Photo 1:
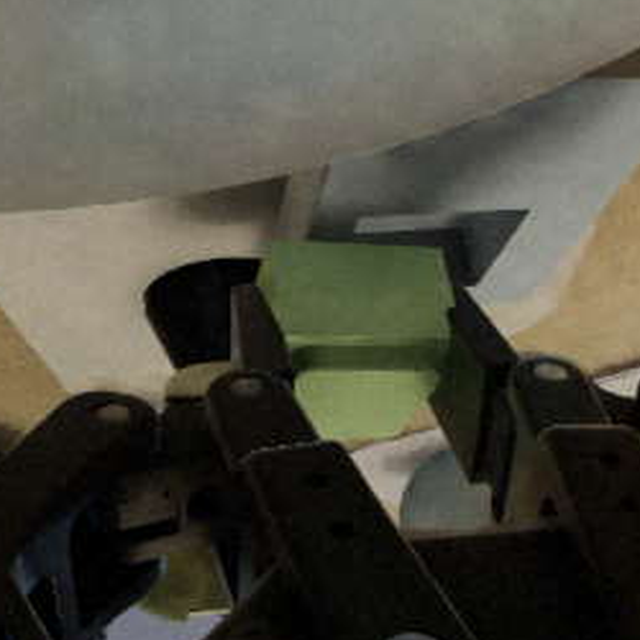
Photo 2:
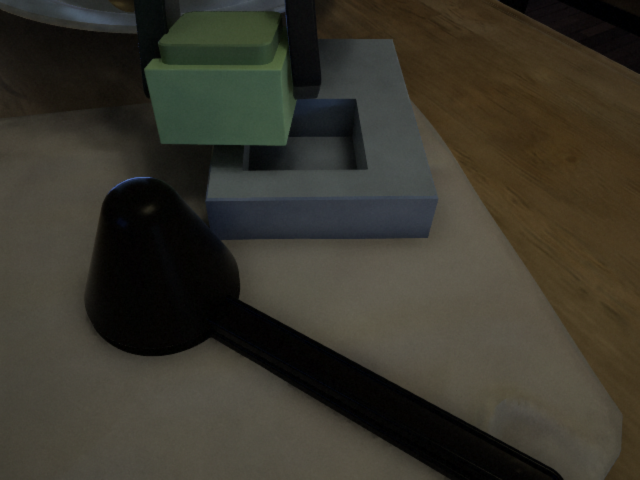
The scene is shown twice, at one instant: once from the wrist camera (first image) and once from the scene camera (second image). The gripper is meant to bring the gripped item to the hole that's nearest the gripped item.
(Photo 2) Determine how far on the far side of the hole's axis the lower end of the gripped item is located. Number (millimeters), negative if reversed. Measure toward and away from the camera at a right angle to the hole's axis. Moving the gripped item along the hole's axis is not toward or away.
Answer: -0.8
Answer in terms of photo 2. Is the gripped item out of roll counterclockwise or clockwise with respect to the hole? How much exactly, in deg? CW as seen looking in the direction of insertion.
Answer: 7° clockwise
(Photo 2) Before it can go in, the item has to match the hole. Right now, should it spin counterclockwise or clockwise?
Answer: counterclockwise
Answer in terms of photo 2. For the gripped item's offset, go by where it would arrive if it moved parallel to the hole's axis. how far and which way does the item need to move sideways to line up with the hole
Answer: 18.9 mm right
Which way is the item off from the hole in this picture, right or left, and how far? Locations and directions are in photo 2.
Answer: Left, 18.9 mm
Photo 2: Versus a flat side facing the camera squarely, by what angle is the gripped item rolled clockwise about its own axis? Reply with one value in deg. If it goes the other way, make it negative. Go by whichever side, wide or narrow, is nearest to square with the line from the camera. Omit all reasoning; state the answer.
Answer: +14
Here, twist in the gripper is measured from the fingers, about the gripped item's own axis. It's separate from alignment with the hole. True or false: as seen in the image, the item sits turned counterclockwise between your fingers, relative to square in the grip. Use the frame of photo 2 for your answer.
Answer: False
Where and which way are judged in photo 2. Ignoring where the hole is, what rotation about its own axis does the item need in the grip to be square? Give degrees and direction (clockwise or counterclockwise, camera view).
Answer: 8° counterclockwise
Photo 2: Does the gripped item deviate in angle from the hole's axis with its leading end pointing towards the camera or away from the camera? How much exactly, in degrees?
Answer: 10° towards
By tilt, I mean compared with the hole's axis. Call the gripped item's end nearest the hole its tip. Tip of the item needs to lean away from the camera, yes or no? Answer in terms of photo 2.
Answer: Yes
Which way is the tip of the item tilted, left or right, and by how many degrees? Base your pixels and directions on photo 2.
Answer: Right, 2 degrees
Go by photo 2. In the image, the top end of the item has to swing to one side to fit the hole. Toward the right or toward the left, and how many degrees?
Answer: Toward the right, 2°
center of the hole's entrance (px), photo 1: [424, 255]
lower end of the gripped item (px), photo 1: [334, 294]
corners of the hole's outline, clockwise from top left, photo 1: [359, 217], [531, 208], [476, 286], [326, 297]
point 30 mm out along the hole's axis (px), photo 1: [455, 402]
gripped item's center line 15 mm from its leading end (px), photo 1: [345, 363]
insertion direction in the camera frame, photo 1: [-0.10, -0.90, 0.42]
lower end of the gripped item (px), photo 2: [234, 116]
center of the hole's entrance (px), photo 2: [303, 131]
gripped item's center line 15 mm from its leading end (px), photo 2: [227, 62]
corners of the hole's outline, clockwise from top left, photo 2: [247, 98], [356, 98], [368, 169], [242, 170]
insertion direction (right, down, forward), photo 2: [-0.03, 0.67, 0.74]
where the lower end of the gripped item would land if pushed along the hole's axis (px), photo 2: [236, 135]
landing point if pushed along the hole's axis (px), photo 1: [328, 265]
